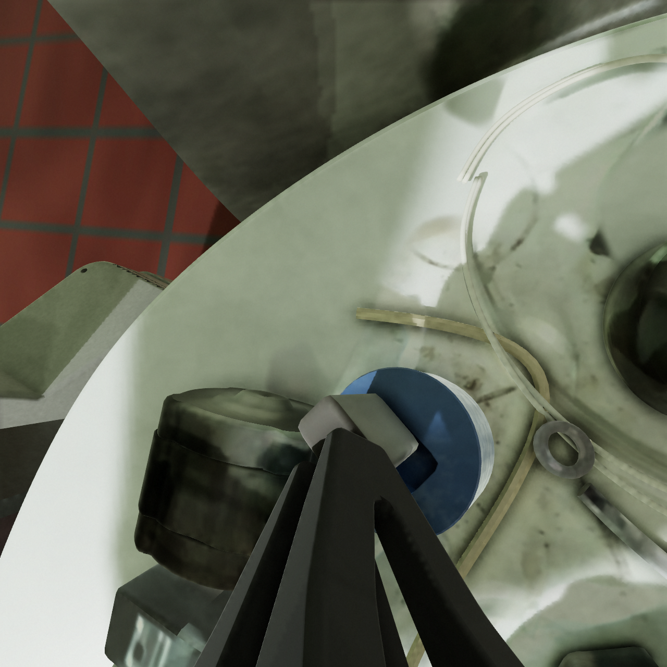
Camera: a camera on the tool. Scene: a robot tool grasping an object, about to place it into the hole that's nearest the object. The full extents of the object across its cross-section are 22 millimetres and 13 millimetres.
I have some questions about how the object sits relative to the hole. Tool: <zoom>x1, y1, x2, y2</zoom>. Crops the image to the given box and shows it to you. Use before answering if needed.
<zoom>290, 320, 530, 560</zoom>
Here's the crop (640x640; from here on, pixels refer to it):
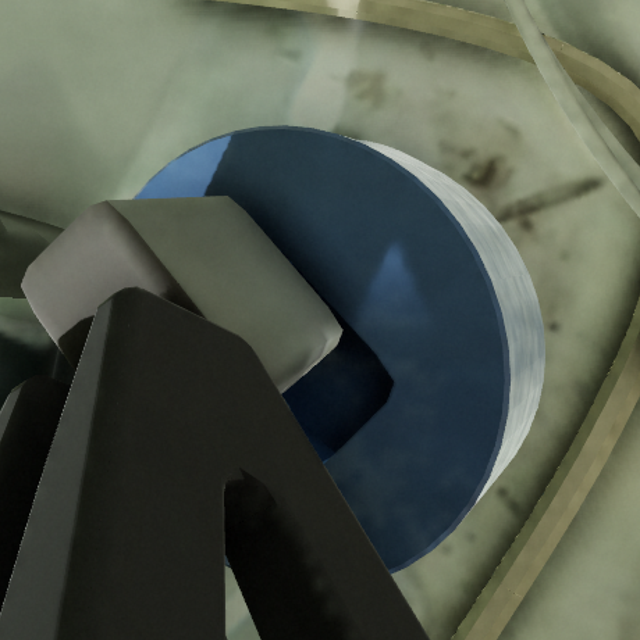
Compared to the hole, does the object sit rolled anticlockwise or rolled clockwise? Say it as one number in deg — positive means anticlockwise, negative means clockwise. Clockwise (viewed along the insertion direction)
-3.5
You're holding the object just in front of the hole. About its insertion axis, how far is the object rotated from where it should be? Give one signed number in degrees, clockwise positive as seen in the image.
+3.5°
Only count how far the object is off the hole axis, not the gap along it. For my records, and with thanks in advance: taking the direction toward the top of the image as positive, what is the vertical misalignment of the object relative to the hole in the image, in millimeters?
+6 mm
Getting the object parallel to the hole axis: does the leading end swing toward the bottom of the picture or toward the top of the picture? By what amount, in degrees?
4.1° down
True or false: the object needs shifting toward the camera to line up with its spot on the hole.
True
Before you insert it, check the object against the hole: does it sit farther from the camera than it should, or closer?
Farther
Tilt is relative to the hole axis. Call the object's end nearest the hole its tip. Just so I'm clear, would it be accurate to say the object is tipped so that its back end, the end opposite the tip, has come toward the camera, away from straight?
Yes
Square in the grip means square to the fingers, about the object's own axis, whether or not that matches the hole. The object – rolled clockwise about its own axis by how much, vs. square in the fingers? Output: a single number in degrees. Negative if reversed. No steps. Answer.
-9.6
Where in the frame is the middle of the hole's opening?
[273, 344]
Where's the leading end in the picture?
[251, 292]
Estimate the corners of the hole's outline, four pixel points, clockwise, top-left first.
[247, 214], [404, 385], [301, 486], [159, 310]
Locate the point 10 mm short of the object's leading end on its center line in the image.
[223, 301]
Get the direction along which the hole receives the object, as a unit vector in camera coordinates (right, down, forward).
[0.50, 0.19, 0.84]
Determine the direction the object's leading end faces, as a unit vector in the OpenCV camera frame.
[0.43, 0.14, 0.89]
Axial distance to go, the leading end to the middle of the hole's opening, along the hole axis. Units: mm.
2 mm
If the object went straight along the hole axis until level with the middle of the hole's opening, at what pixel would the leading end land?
[256, 291]
